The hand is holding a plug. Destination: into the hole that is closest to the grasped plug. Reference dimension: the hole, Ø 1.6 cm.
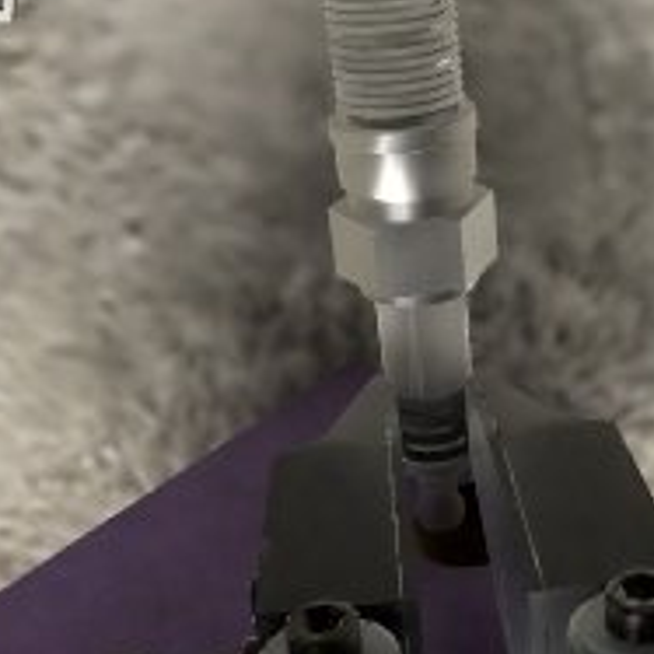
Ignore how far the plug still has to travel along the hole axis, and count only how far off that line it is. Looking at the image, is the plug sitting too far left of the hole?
Yes
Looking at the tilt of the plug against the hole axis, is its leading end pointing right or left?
left
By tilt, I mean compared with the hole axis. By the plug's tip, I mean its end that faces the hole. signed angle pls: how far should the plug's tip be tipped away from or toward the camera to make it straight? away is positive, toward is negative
+5°
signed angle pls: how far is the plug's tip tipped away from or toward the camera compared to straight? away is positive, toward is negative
-5°
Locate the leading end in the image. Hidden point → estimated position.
[441, 518]
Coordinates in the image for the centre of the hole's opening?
[473, 522]
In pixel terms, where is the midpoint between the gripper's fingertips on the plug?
[426, 387]
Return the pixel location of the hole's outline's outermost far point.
[464, 483]
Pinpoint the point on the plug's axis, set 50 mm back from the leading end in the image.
[405, 147]
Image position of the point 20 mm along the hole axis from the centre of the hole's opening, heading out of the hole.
[449, 402]
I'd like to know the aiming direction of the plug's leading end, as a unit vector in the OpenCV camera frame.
[0.12, 0.86, 0.49]
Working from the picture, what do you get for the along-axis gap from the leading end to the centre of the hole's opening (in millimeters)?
1.4 mm
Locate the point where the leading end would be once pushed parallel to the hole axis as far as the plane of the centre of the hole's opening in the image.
[442, 526]
